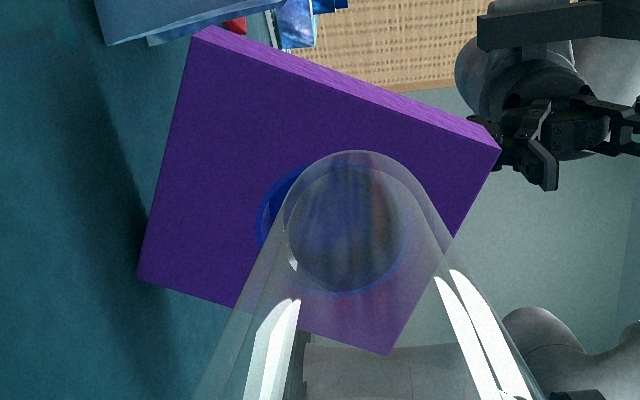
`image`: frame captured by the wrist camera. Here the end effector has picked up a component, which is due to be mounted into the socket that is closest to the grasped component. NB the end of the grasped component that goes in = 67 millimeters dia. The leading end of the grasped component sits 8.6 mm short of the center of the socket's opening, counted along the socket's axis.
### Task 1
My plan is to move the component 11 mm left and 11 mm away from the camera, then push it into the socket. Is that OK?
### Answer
Not yet. Swing the component's tail end 11 degrees away from the camera, pivoting on its leading end. Then make that move, and slide it straight in.
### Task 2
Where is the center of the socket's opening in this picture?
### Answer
(332, 233)
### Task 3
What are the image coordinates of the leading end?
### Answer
(355, 222)
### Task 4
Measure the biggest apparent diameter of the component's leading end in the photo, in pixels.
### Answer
147 px
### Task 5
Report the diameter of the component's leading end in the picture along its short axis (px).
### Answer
139 px
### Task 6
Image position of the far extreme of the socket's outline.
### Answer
(332, 292)
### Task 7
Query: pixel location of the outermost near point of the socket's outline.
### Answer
(332, 166)
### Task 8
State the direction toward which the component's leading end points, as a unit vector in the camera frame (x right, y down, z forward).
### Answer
[0.05, -0.26, 0.96]
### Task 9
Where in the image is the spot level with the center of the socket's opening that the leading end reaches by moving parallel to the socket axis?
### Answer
(355, 213)
